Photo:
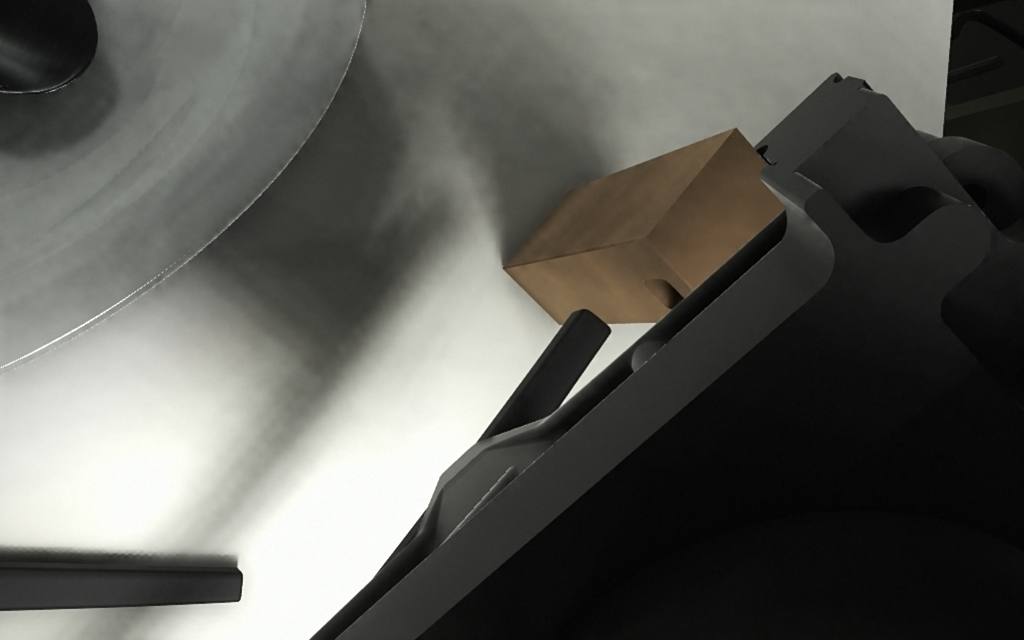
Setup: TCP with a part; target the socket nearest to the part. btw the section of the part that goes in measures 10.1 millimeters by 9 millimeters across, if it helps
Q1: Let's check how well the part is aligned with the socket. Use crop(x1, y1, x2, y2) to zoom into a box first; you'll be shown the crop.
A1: crop(420, 110, 750, 440)
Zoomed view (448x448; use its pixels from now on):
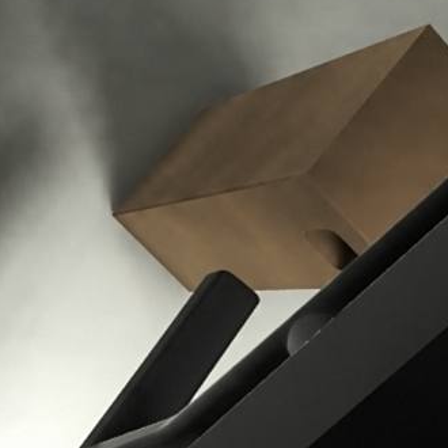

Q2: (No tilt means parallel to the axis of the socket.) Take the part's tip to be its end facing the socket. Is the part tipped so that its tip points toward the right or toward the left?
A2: Its tip points toward the left.

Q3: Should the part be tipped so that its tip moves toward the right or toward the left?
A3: Its tip should move toward the right.
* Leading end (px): [235, 285]
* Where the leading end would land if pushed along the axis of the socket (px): [289, 218]
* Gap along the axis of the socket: 15.6 mm

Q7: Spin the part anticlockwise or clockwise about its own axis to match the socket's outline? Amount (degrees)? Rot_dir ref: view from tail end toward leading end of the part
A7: Clockwise, 7°
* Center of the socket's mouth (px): [334, 250]
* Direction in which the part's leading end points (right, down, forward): [0.58, -0.77, 0.26]

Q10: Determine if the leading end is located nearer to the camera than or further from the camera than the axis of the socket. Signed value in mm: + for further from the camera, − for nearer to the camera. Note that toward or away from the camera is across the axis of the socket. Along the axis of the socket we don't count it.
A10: 1.5
